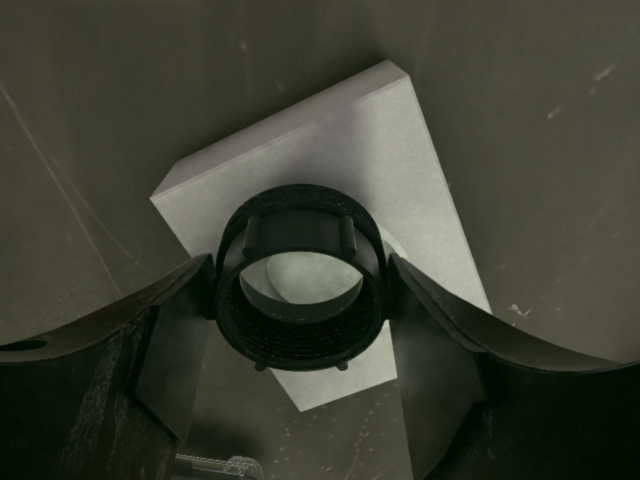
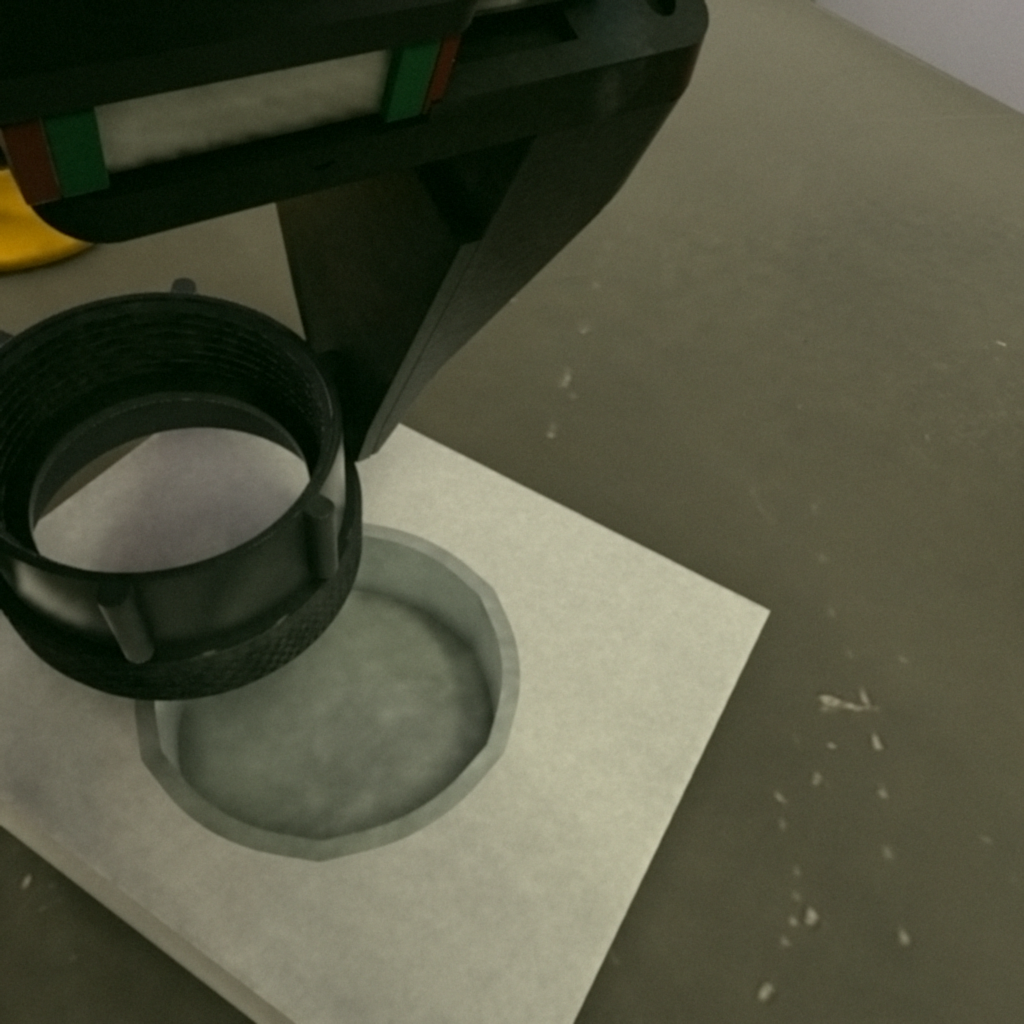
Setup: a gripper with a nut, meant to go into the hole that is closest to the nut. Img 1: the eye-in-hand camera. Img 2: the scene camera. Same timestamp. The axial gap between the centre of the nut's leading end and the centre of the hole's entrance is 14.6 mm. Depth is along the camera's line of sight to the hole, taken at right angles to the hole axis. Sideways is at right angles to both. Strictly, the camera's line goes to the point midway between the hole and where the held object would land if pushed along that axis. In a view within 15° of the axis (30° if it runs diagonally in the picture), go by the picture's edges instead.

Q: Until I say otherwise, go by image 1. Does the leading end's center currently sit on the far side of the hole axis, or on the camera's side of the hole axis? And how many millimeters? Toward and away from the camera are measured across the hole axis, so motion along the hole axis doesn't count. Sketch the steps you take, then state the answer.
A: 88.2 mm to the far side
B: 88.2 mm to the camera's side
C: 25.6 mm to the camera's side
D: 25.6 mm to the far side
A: Image 1: leading end at x=303, y=252, hole at x=334, y=286
Image 2: leading end at x=193, y=544, hole at x=334, y=666
Let g be the gap along the axis, d the offset away from image 1's camera, and s the offset to the right in image 1
s ≈ -10.9 mm
In image 1 it looks -13.2 mm out along the axis: 0.57 g + 0.82 d + 0.04 s = -13.2
In image 2 it looks 23.6 mm out along the axis: 0.51 g - 0.79 d + 0.36 s = 23.6
Solving: g = 14.4 mm, d = -25.6 mm
=> C
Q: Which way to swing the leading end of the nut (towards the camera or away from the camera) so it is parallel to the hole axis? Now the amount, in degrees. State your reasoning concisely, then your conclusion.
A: If it were straight, the nut would be seen about 30° from end-on
It's seen about 36° from end-on
Its rear end leans 36 - 30 = 6° away from the camera, so its leading end points towards the camera
=> 6 degrees away
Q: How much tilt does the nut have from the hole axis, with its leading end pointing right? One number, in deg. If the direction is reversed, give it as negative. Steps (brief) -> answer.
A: Leading end at x=303, y=252
30 mm back along its center line: x=301, y=311
If it were straight, that would be at x=303, y=302
The difference has a component of 2.6 px left
At about 3.34 px/mm, that's 2.6 / 3.34 = 0.8 mm
Its rear end leans asin(0.8 / 30) = 2° that way, so its leading end points right
=> +2
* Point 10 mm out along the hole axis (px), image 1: x=335, y=301
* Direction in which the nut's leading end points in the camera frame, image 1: [-0.02, -0.57, 0.82]
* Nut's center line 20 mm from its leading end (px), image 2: x=171, y=472
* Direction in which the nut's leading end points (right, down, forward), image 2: [-0.14, 0.56, 0.82]
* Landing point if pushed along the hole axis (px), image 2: x=208, y=594
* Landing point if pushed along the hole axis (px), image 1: x=302, y=233
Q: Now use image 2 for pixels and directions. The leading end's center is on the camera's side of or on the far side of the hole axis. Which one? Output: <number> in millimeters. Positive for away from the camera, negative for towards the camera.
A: +21.0
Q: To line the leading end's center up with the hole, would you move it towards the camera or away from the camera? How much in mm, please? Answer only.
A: 21.0 mm towards
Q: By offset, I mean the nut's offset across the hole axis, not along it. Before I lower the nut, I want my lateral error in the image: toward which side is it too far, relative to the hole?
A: The left.
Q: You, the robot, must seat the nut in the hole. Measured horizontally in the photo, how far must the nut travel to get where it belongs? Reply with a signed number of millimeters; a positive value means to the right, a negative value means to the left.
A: +18.1 mm
